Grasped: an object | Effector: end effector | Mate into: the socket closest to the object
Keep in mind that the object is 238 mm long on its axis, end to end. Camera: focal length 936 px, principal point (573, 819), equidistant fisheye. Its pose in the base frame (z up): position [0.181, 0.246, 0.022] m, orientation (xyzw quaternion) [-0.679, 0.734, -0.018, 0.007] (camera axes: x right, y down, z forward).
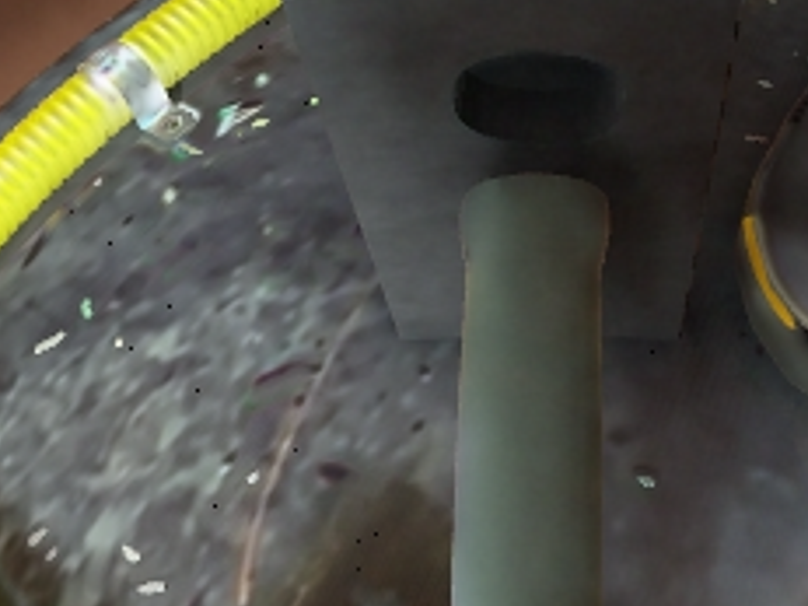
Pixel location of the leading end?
(536, 202)
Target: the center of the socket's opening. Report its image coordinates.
(538, 99)
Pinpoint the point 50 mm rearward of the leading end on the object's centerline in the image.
(528, 447)
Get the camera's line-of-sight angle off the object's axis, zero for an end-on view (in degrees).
51°
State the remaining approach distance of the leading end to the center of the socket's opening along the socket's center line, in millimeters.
12 mm
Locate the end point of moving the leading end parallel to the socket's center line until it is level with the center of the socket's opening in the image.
(539, 156)
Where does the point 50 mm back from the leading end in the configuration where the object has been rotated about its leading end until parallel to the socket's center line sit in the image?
(526, 446)
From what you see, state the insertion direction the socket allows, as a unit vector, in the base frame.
[1.00, -0.10, 0.00]
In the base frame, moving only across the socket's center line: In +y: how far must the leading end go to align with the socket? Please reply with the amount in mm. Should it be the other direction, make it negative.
0
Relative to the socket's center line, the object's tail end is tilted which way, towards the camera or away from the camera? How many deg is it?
0°
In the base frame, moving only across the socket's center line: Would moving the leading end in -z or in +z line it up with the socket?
+z
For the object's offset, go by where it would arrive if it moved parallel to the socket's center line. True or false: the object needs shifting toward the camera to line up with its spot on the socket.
True
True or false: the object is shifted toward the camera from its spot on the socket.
False
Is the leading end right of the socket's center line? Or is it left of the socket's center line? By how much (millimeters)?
right, 1 mm
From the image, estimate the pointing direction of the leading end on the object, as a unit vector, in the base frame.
[1.00, -0.09, 0.01]
